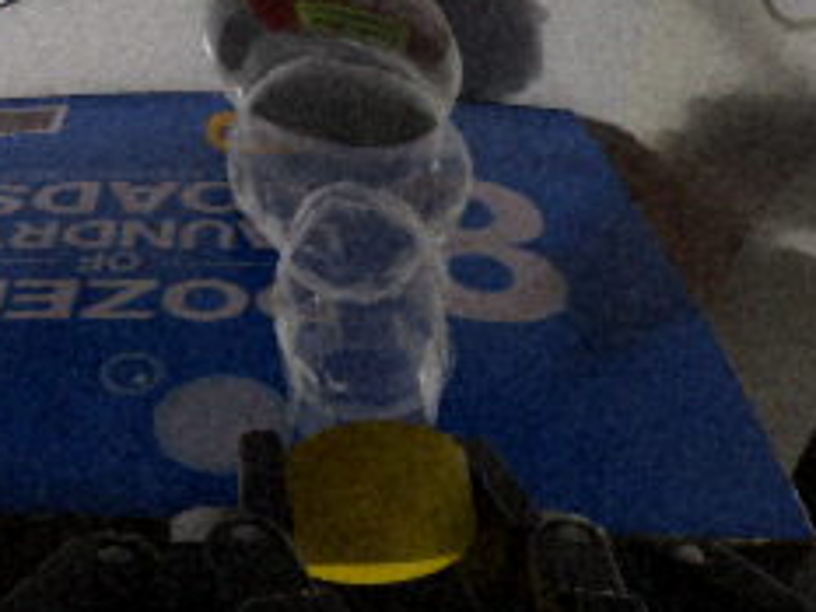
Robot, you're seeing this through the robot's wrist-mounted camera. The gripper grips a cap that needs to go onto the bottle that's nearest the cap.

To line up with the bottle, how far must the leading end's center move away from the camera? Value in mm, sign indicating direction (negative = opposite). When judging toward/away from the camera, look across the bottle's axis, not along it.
-3
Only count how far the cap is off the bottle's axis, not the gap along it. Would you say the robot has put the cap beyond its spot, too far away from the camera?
Yes
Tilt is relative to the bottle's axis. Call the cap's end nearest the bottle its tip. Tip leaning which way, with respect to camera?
Toward the camera.
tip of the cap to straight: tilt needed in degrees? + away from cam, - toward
+14°
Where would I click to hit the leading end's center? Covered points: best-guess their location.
[370, 470]
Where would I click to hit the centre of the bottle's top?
[365, 402]
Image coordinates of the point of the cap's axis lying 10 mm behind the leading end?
[375, 520]
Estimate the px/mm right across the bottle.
5.3
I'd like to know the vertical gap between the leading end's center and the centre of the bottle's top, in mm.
15
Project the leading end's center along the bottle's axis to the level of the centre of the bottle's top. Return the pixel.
[365, 414]
